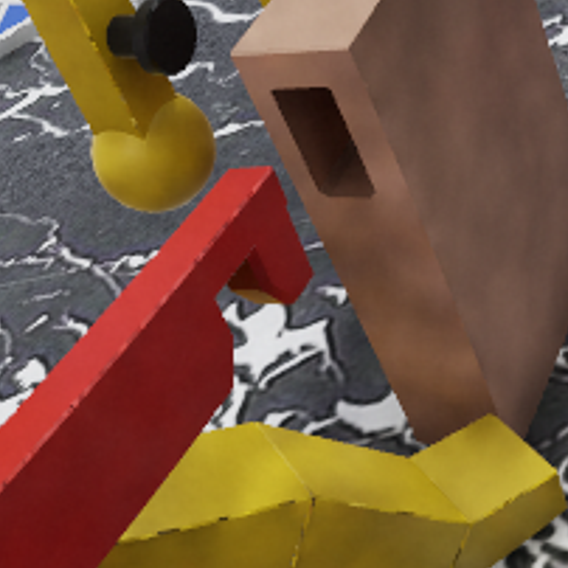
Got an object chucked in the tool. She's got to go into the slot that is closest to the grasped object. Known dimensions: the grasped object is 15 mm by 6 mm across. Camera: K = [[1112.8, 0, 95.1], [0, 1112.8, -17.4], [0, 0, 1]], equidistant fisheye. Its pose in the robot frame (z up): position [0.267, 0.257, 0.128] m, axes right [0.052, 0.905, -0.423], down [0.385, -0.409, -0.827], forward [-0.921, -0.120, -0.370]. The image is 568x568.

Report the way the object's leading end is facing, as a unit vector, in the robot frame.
[-0.78, 0.61, -0.12]

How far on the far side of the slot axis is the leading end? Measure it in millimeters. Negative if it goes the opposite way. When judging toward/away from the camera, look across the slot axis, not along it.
-3.6

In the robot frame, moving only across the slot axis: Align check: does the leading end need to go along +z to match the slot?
No

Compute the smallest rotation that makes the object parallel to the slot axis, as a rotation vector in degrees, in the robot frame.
[5, 5, -2]

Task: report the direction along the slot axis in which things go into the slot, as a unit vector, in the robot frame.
[-0.76, 0.65, 0.00]

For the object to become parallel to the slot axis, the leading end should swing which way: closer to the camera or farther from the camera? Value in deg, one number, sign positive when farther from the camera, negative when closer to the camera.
-7

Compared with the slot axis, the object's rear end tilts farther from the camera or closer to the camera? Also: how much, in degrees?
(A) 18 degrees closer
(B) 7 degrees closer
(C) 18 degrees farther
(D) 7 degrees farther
B

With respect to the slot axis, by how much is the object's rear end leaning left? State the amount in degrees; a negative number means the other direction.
3

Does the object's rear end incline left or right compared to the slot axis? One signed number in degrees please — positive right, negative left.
-3

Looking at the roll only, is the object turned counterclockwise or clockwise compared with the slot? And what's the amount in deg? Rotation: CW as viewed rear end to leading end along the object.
Counterclockwise, 2 degrees

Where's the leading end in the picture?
(275, 222)

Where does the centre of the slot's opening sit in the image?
(325, 144)

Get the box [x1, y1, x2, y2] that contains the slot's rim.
[269, 86, 378, 198]

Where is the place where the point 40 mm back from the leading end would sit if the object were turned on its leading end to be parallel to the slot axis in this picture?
(71, 515)

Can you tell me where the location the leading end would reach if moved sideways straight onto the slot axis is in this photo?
(265, 237)

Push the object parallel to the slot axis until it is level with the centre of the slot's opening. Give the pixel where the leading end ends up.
(335, 128)

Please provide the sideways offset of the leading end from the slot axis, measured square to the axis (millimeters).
3.6 mm
